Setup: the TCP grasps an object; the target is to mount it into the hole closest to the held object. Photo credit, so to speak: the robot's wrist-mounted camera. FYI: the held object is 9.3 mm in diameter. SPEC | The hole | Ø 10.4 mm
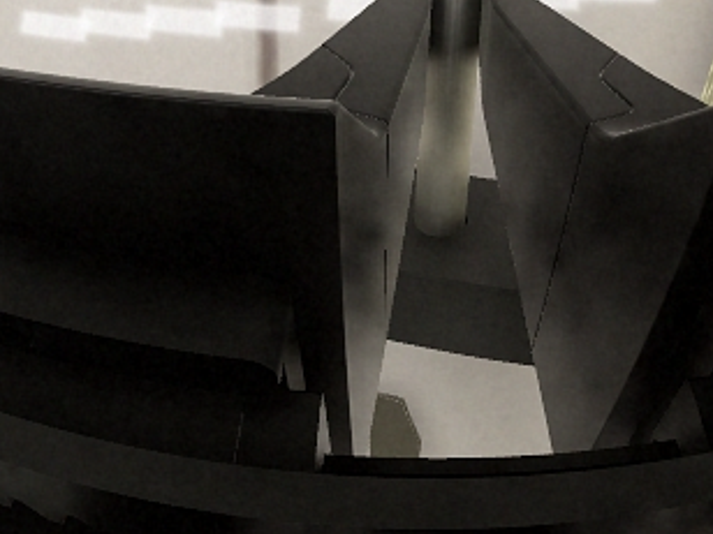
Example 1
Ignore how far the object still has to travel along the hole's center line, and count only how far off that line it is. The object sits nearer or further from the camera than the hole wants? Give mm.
Nearer, 2.8 mm.

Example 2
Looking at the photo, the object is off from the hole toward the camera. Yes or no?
Yes

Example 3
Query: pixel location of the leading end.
(439, 225)

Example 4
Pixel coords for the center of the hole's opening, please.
(439, 218)

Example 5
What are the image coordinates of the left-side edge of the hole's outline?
(412, 216)

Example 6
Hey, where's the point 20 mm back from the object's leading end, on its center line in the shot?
(445, 135)

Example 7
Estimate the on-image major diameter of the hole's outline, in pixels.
56

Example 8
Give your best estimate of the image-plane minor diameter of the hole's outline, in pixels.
32

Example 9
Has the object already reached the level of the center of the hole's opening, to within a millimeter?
Yes

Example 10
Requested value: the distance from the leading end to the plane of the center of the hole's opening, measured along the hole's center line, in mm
0.4

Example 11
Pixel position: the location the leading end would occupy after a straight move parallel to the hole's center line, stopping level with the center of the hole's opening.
(439, 226)

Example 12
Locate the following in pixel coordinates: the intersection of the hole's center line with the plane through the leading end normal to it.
(439, 216)
